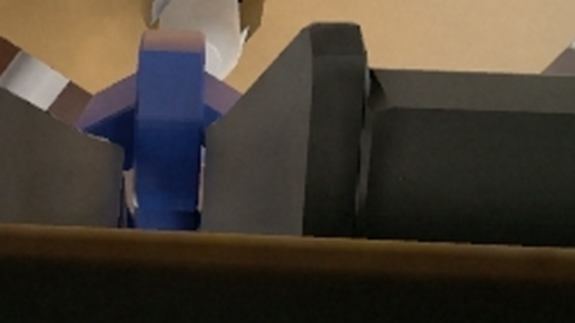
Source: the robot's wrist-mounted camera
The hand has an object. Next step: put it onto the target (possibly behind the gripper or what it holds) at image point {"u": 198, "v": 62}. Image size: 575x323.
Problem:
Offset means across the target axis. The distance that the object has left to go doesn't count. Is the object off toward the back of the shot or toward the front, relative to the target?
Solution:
Toward the back
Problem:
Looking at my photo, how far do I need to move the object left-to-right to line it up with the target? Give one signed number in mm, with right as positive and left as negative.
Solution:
+3 mm
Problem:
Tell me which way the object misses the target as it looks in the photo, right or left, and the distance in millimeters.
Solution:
Left, 3 millimeters
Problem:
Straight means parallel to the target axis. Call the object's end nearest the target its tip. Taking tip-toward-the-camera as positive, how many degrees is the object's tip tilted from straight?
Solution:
-13 degrees
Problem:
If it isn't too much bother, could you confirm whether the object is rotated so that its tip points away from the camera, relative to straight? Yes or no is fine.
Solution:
Yes
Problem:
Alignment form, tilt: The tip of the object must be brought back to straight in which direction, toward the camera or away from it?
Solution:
The tip must be brought back 13° toward the camera.
